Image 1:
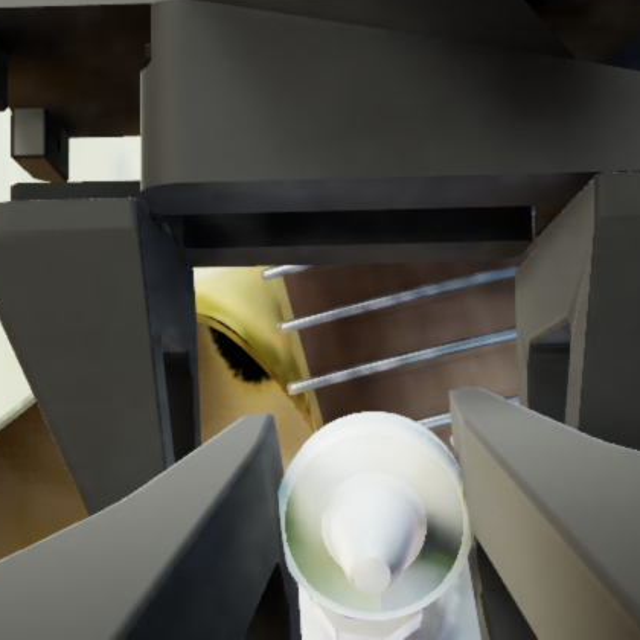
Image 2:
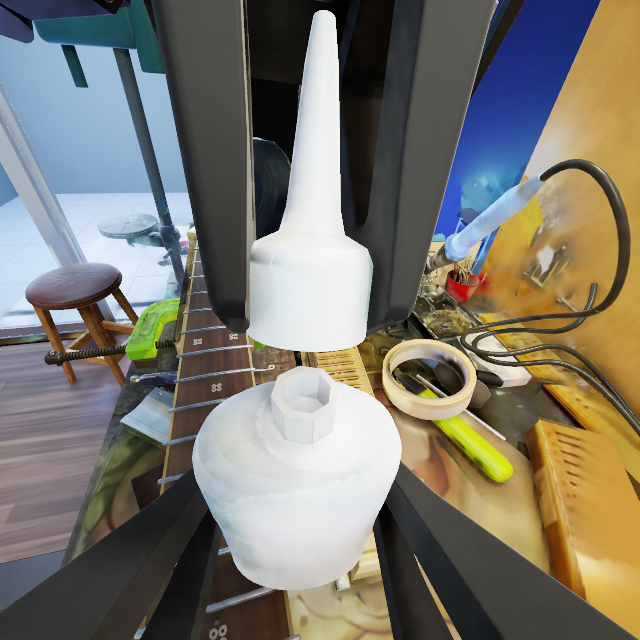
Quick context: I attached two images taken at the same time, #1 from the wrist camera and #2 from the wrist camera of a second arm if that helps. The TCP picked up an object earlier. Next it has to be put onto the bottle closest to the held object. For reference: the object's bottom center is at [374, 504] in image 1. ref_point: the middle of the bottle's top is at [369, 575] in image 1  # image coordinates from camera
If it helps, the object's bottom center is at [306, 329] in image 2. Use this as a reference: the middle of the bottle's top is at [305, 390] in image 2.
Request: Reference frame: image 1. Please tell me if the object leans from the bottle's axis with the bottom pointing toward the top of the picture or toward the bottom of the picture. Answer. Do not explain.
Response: Up
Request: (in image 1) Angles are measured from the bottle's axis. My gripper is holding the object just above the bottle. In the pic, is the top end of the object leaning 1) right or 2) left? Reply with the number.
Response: 2
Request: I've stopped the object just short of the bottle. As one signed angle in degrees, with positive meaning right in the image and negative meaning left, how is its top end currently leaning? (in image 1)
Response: -2°
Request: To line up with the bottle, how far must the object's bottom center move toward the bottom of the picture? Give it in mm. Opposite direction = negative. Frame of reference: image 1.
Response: +2.4
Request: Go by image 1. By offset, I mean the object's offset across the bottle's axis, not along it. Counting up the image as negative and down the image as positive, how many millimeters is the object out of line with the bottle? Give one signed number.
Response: -2.4 mm
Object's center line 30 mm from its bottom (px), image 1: [372, 561]
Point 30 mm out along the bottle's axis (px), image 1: [374, 487]
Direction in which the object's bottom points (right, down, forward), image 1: [0.06, 0.04, 1.00]
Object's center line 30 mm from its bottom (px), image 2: [321, 76]
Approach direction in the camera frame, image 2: [-0.06, 0.77, 0.63]
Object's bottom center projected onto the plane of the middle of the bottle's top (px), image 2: [303, 402]
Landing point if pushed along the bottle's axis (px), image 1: [372, 551]
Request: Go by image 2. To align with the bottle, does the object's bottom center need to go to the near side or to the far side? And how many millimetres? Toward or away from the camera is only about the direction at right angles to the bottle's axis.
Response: Far side, 2.4 mm
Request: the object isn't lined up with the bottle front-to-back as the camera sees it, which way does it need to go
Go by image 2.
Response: back, away from the camera
